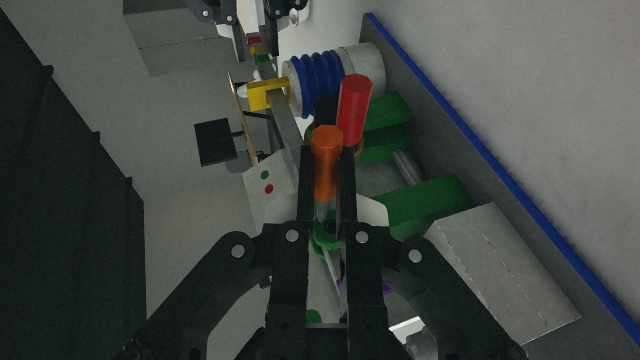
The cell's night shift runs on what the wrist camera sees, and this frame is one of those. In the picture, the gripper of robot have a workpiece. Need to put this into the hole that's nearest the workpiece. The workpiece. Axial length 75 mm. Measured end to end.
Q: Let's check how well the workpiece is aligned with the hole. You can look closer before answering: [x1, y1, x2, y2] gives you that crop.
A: [260, 180, 360, 280]
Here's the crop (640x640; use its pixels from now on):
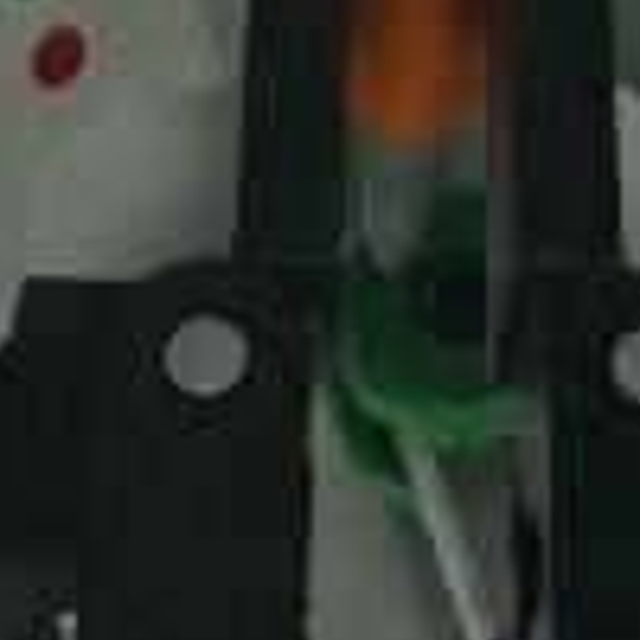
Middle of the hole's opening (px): (462, 298)
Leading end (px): (390, 257)
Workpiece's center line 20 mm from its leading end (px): (398, 149)
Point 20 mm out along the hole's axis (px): (482, 195)
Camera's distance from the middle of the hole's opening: 19.4 cm
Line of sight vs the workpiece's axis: 27.7 degrees
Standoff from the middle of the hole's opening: 2.1 mm
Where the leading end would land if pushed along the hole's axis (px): (389, 267)
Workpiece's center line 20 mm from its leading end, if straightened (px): (403, 150)
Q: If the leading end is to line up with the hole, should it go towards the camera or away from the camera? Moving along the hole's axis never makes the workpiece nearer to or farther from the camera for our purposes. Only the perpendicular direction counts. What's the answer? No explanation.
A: Towards
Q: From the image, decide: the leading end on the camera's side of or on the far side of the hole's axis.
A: Far side
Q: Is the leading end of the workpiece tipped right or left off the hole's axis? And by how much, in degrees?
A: 1.3 degrees right
